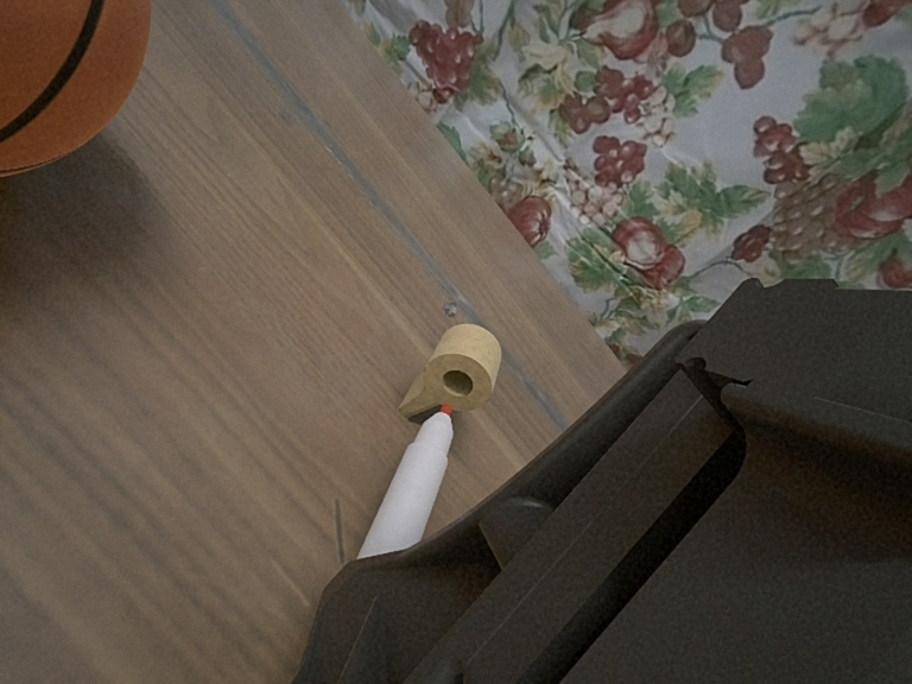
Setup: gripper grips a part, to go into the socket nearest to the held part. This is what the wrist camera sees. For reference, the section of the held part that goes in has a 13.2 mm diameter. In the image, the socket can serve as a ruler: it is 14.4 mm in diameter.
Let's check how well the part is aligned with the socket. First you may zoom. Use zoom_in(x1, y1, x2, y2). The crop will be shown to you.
zoom_in(400, 340, 580, 520)
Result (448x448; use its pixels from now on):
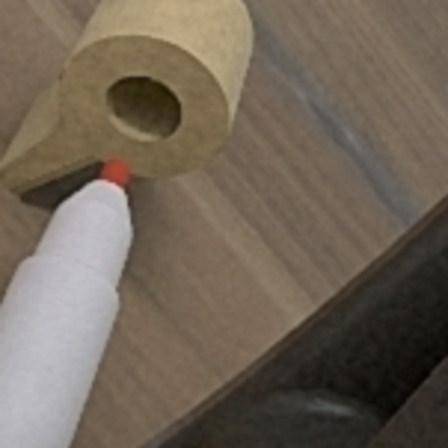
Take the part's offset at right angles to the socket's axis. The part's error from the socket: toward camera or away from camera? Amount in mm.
Away from camera, 2.2 mm.
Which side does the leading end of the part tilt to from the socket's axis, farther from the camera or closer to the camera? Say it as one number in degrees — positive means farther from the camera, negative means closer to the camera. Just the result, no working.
-10
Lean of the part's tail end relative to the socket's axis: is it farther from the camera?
yes
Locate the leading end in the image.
(121,158)
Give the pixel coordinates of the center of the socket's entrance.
(142,109)
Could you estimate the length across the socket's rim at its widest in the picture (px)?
80 px
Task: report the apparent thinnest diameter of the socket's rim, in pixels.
63 px
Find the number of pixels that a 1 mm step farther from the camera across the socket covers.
4.4
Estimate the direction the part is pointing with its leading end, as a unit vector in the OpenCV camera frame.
[0.28, -0.62, 0.73]
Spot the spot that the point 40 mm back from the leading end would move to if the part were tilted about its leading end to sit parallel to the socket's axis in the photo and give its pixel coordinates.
(49,337)
